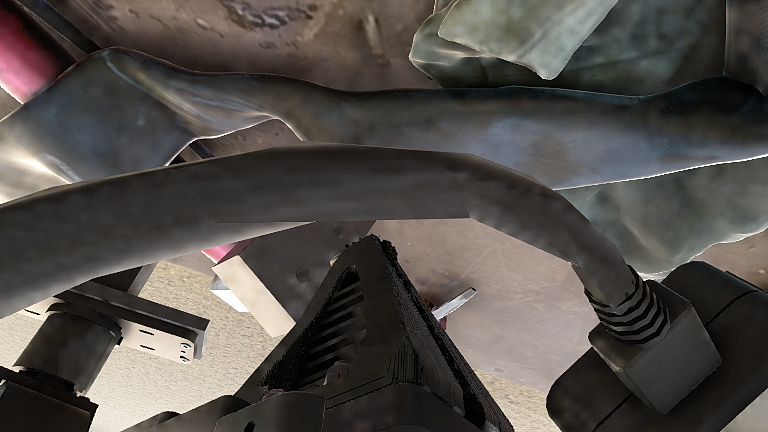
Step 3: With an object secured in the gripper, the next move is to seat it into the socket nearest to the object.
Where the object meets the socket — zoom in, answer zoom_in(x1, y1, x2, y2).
zoom_in(260, 220, 360, 320)
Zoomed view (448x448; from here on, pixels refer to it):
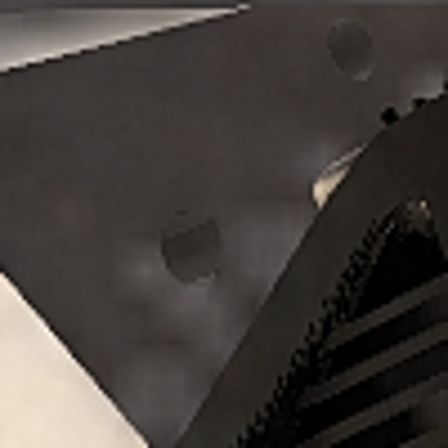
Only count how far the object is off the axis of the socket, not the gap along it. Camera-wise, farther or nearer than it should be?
Nearer
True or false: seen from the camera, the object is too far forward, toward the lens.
True
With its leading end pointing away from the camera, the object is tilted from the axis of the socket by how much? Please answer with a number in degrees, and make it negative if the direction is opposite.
1
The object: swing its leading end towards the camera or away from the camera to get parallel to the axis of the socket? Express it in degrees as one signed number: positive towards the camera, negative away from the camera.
1
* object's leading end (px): (328, 192)
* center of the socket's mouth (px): (193, 246)
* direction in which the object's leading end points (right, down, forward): [-0.73, 0.32, 0.60]
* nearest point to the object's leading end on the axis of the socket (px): (343, 186)
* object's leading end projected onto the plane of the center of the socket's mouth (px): (178, 252)
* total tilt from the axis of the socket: 2°
